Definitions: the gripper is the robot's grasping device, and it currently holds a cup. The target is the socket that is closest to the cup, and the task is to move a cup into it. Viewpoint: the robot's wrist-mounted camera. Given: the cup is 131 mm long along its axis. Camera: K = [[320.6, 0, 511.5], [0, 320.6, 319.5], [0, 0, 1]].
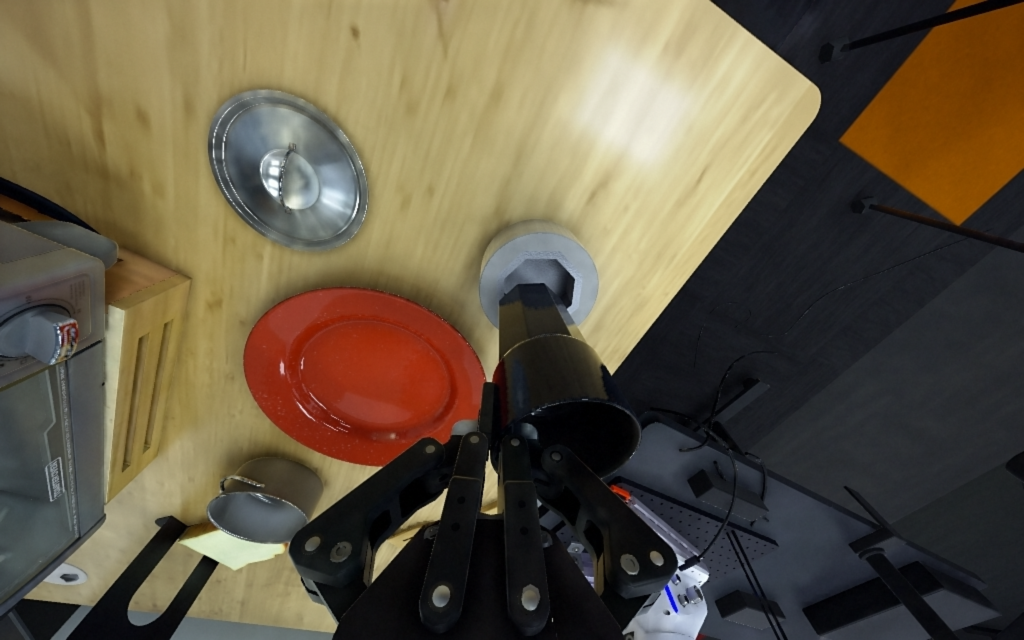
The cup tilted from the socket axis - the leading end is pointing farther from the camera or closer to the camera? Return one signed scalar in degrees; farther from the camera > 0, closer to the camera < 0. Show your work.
If it were straight, the cup would be seen about 29° from end-on
It's seen about 34° from end-on
Its back end leans 34 - 29 = 5° farther from the camera, so its leading end points closer to the camera
=> -5
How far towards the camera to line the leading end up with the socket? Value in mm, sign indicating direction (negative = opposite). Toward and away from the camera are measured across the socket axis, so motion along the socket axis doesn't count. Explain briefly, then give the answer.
Leading end at x=529, y=309, socket at x=538, y=292
Gap along the axis ≈ 16.7 mm
Pushed straight in, it lands at x=527, y=301
Its miss has a component of 6.0 px farther from the camera
Scale that way ≈ 1.03 px/mm
Offset = 6.0 / 1.03 = 5.8 mm
=> +5.8
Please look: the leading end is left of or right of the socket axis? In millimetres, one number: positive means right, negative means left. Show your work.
Leading end at x=529, y=309, socket at x=538, y=292
Gap along the axis ≈ 16.7 mm
Pushed straight in, it lands at x=527, y=301
Its miss has a component of 13.0 px left
Scale that way ≈ 1.15 px/mm
Offset = 13.0 / 1.15 = 11.3 mm
=> -11.3
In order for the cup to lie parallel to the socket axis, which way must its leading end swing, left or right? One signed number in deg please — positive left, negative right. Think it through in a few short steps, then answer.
Leading end at x=529, y=309
50 mm back along its center line: x=539, y=348
If it were straight, that would be at x=535, y=343
The difference has a component of 2.8 px right
At about 1.42 px/mm, that's 2.8 / 1.42 = 2.0 mm
Its back end leans asin(2.0 / 50) = 2° that way, so its leading end points left
=> -2
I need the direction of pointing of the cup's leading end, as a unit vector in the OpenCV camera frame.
[-0.10, -0.57, 0.82]
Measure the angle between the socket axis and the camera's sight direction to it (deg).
26°
